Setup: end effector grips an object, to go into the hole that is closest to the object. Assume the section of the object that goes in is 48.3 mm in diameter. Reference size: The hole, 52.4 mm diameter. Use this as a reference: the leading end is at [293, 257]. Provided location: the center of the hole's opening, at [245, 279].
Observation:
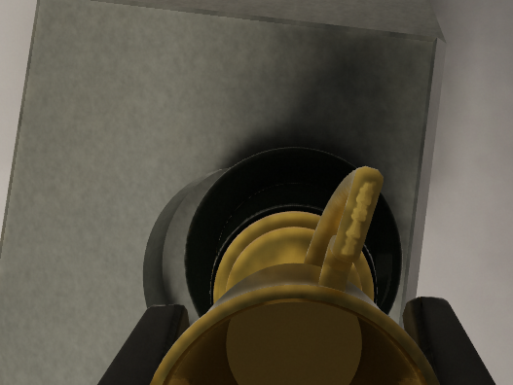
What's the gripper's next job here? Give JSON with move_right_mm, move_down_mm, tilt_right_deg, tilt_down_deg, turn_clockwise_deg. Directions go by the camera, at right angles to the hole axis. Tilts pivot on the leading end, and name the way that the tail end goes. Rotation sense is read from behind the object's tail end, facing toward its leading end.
{"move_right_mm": -13.7, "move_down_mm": 7.4, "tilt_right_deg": -15, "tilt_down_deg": 1, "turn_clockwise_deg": 0}

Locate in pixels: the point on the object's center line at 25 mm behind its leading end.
[293, 283]

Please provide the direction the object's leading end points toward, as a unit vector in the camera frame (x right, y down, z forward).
[-0.02, 0.12, 0.99]

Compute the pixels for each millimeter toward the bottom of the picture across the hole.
4.4

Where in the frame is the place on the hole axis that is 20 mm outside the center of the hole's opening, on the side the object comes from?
[214, 303]

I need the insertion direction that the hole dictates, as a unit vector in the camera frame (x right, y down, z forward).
[0.25, 0.09, 0.96]

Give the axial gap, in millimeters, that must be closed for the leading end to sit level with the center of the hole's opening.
7.0 mm

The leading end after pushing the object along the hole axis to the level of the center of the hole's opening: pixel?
[301, 250]
